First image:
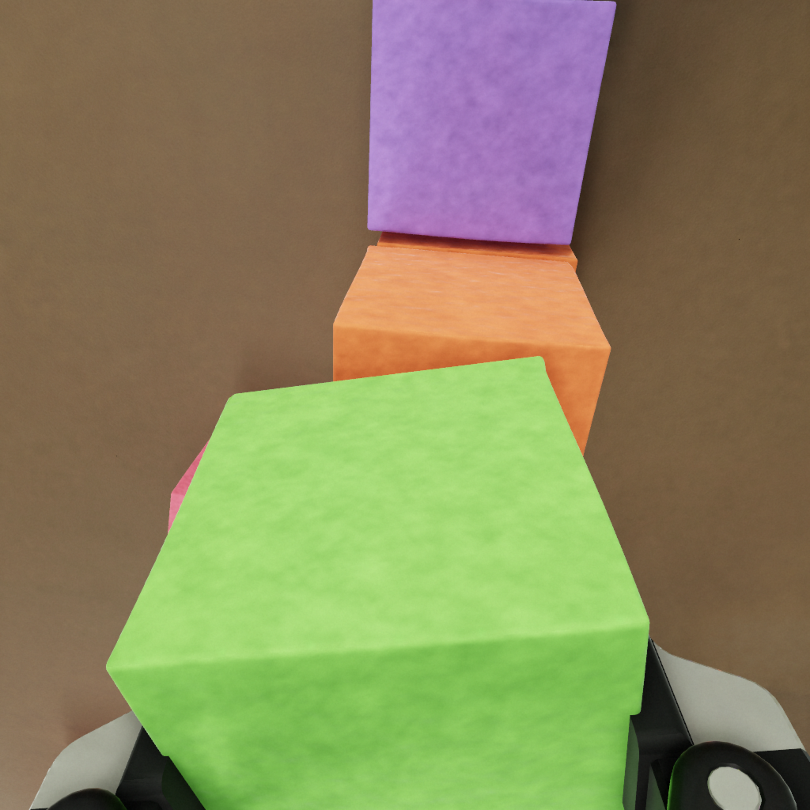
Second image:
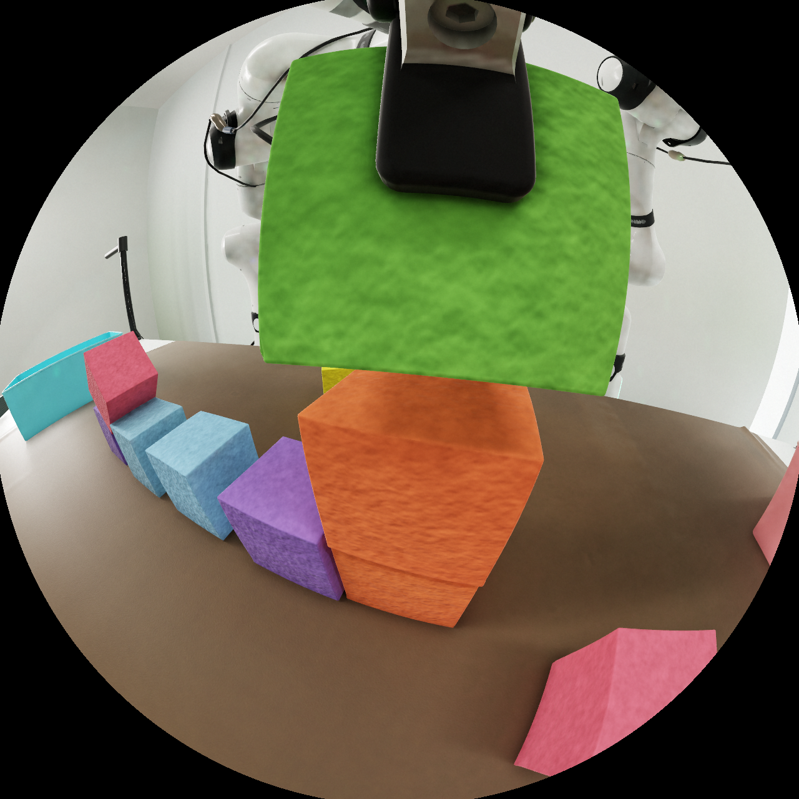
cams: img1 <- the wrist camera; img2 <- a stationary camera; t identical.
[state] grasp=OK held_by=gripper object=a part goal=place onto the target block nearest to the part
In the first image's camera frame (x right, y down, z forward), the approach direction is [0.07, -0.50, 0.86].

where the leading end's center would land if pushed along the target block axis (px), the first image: (411, 450)
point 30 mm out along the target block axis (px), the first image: (456, 535)
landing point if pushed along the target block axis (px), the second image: (431, 400)
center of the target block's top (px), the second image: (436, 385)
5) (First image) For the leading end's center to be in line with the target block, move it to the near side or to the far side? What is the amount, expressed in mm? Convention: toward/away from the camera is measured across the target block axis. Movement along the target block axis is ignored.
near side, 0.3 mm
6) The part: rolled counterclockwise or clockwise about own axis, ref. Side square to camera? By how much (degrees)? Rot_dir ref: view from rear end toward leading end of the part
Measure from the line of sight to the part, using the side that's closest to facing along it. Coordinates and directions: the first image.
counterclockwise, 8°
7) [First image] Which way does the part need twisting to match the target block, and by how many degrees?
Clockwise, 12°
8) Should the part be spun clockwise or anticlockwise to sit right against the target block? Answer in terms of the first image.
clockwise
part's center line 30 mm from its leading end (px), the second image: (446, 225)
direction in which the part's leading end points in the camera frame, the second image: [-0.07, 0.92, 0.40]
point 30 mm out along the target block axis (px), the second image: (442, 289)
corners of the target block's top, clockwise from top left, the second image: (294, 415), (379, 349), (522, 367), (548, 460)
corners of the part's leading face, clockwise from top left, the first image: (232, 392), (542, 353), (549, 576), (302, 600)
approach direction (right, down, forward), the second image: [-0.02, 0.89, 0.45]
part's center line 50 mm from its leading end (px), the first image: (405, 706)
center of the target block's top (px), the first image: (456, 451)
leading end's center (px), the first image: (406, 493)
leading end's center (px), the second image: (436, 340)
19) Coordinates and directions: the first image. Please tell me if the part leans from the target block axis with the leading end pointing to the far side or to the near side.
near side
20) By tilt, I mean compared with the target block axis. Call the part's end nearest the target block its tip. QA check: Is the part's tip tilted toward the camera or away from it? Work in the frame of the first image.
The tip is tilted 2° toward the camera.
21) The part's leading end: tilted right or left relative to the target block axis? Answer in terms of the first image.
left
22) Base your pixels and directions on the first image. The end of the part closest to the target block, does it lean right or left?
It leans left.
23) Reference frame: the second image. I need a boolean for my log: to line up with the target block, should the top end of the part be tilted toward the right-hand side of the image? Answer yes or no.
no
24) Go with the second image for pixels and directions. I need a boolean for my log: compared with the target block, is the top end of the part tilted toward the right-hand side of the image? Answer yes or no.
yes
